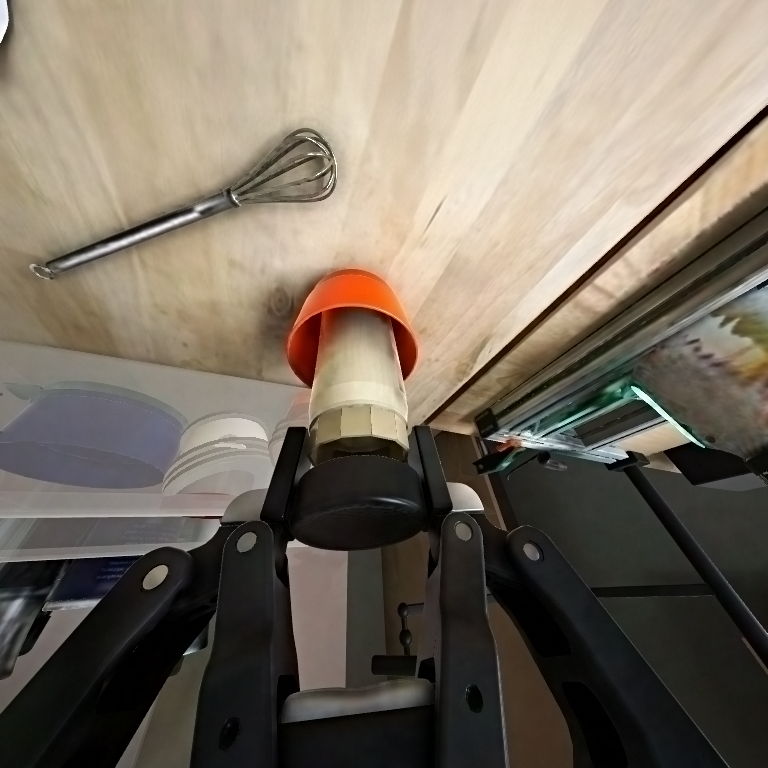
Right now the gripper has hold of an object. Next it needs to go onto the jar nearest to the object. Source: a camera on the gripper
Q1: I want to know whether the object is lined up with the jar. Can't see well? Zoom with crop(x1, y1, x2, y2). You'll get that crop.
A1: crop(280, 380, 470, 570)
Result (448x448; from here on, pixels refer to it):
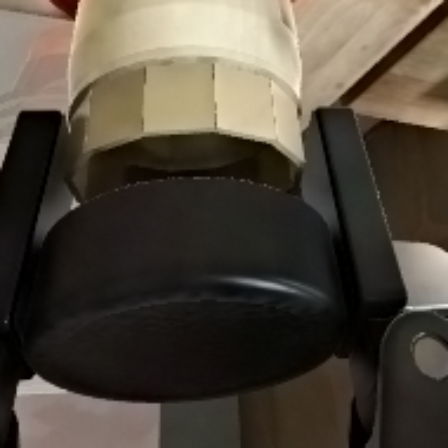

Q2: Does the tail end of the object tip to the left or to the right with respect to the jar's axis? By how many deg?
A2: 1° left

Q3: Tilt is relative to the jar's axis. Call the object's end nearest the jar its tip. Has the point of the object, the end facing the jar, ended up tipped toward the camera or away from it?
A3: Away from it

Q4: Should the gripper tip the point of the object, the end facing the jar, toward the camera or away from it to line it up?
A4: Toward the camera

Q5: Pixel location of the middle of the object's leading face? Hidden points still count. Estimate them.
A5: [189, 254]

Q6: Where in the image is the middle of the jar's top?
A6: [187, 184]

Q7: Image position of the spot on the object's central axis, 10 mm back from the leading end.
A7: [189, 317]

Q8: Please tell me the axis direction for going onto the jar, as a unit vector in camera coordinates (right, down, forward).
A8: [-0.08, -0.77, 0.63]

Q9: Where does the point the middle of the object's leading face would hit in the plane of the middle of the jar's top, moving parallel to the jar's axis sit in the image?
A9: [188, 189]

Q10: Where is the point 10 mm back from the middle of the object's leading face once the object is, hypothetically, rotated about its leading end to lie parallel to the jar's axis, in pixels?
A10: [190, 320]

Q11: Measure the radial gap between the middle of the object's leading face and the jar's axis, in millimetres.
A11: 2.3
